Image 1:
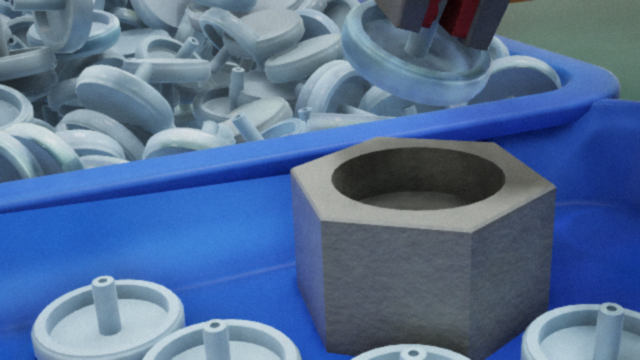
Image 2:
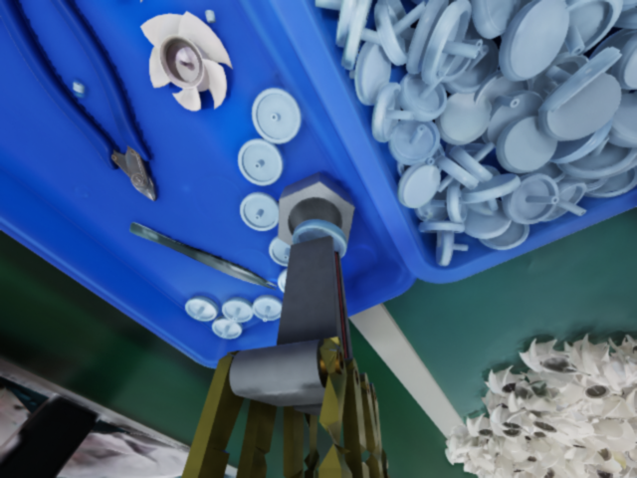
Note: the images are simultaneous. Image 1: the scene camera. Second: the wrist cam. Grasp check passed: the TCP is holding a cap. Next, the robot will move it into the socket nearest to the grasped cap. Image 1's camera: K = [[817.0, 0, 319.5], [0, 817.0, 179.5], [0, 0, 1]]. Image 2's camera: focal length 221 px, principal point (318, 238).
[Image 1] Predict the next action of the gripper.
Tilt the cap's rear end 19° to the left and 16° away from the viewer, pivoting on its leading end. Shift the cap 3.5 mm toward the viewer. Then guide it straight in.
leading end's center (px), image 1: (410, 63)
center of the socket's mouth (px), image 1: (417, 175)
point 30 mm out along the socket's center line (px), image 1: (417, 39)
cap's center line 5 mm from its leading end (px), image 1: (418, 43)
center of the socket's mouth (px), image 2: (315, 223)
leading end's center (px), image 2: (320, 238)
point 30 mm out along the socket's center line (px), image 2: (315, 245)
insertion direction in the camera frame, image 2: [-0.01, -0.47, 0.88]
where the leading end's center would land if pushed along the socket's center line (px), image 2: (320, 221)
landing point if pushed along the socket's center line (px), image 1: (411, 170)
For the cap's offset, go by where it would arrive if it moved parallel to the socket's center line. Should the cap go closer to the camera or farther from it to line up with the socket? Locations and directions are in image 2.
Farther
